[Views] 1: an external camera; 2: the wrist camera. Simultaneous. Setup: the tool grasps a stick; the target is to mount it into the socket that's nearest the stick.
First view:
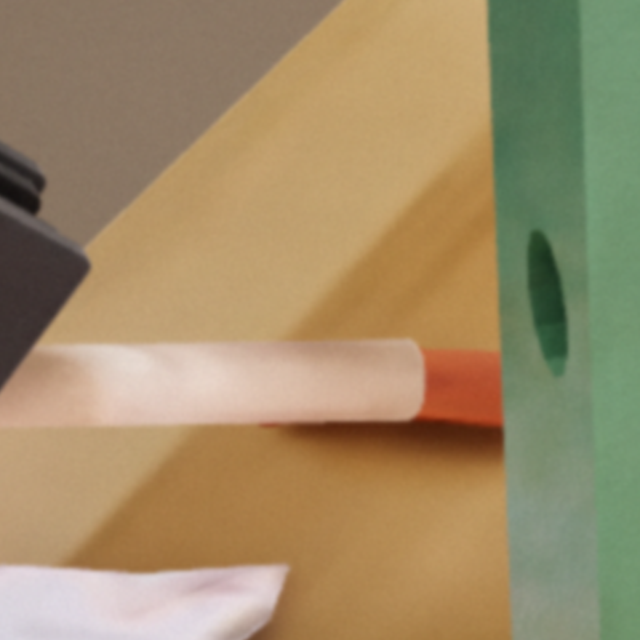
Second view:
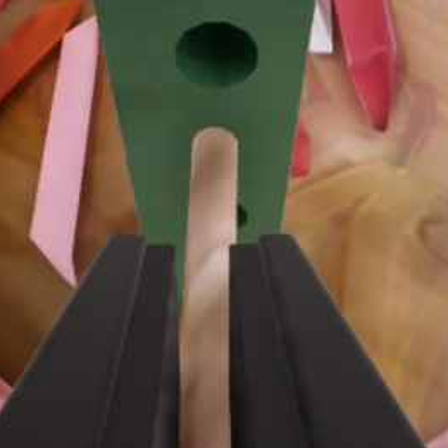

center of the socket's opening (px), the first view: (547, 302)
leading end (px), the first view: (416, 379)
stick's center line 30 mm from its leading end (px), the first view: (72, 385)
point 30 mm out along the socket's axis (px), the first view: (205, 356)
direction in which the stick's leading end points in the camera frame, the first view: [0.96, -0.02, 0.27]
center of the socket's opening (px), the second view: (216, 56)
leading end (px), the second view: (215, 142)
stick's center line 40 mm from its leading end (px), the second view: (206, 371)
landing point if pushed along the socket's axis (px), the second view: (215, 83)
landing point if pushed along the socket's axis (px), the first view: (548, 358)

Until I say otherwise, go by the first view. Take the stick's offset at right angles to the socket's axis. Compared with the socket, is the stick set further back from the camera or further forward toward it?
Further back

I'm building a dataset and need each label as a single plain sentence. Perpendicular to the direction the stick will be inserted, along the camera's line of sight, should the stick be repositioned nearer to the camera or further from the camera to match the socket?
It should be repositioned nearer to the camera.

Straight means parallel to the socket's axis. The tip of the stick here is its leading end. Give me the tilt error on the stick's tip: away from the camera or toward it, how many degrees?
Away from the camera, 3°

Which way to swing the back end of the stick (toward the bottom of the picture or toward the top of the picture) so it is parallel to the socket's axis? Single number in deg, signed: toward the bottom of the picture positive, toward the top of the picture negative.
8

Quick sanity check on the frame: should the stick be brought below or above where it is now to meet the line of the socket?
Above
